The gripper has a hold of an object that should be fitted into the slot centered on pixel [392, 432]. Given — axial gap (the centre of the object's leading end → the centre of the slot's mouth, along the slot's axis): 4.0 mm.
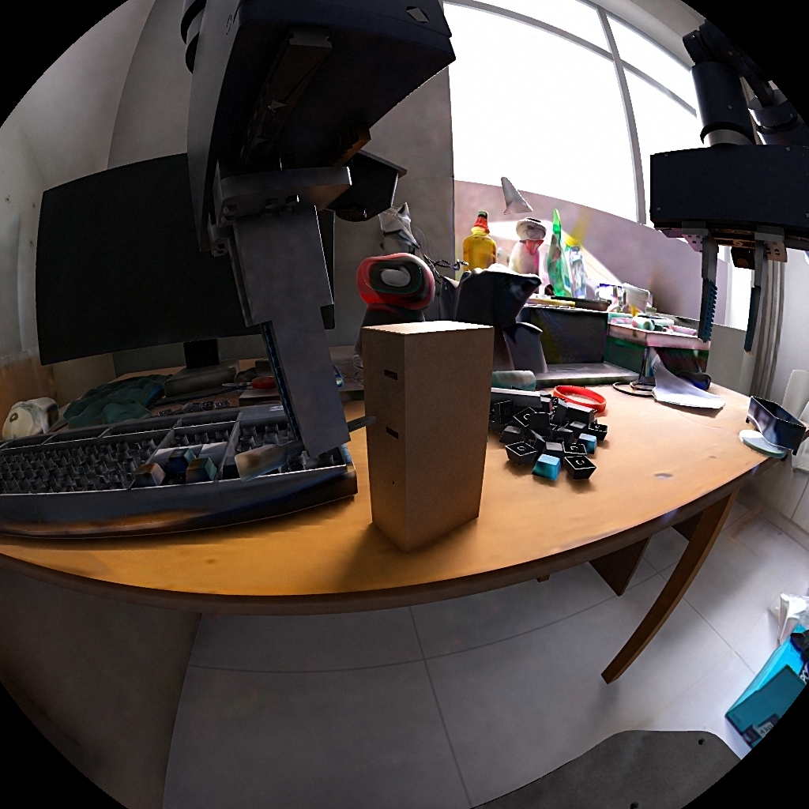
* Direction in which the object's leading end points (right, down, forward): [0.80, -0.29, 0.53]

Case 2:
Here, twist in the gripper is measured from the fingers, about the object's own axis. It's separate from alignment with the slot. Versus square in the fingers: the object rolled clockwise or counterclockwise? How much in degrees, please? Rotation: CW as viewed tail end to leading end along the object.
Clockwise, 1°

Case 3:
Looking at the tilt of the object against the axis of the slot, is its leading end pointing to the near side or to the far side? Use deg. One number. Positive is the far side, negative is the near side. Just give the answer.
-1

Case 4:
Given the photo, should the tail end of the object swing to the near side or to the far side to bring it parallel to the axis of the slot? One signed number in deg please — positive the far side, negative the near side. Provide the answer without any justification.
-1
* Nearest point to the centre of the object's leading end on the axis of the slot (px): x=384, y=434
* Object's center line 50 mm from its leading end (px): x=260, y=459
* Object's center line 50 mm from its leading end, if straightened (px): x=257, y=446

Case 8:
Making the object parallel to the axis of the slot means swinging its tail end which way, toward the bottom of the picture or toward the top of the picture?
Up

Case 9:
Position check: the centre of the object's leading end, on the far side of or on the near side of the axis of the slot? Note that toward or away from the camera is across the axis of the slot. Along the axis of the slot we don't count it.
Far side

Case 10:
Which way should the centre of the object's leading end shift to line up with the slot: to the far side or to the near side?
Near side

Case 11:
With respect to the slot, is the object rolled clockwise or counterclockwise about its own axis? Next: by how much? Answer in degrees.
Counterclockwise, 5°
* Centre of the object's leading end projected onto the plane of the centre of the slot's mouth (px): x=381, y=415
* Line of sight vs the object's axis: 64°
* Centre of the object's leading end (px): x=373, y=417
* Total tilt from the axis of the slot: 6°
